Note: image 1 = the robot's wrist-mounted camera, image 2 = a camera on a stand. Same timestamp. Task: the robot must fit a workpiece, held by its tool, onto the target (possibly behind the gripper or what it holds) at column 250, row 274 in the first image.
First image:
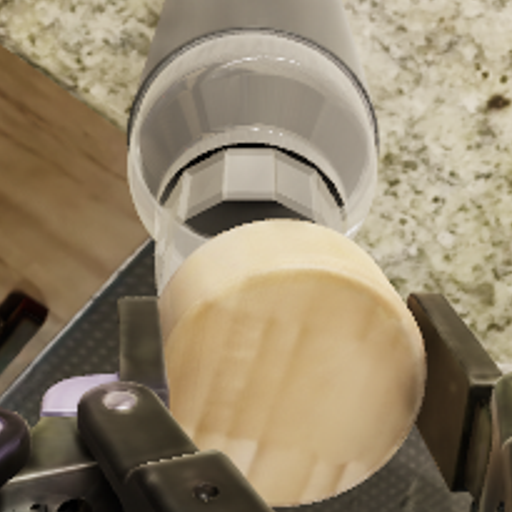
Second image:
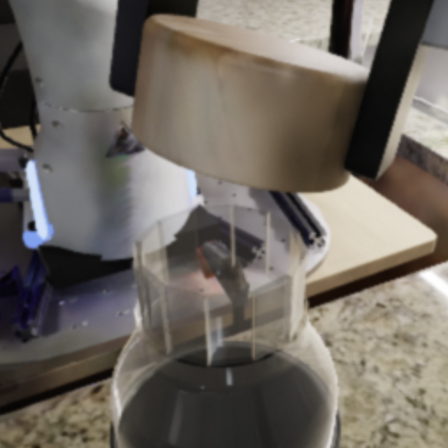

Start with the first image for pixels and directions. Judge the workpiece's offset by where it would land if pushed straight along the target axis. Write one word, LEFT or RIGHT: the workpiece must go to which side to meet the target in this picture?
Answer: LEFT
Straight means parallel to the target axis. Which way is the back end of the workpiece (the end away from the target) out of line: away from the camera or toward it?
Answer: Toward it
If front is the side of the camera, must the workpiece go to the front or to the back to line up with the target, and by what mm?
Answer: To the back, 2.2 mm.
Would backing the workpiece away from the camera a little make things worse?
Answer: No
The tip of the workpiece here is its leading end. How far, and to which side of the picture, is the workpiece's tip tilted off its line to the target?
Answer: 9° to the left
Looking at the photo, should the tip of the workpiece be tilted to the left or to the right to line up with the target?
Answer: To the right.
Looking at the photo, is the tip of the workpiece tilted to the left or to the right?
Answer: To the left.
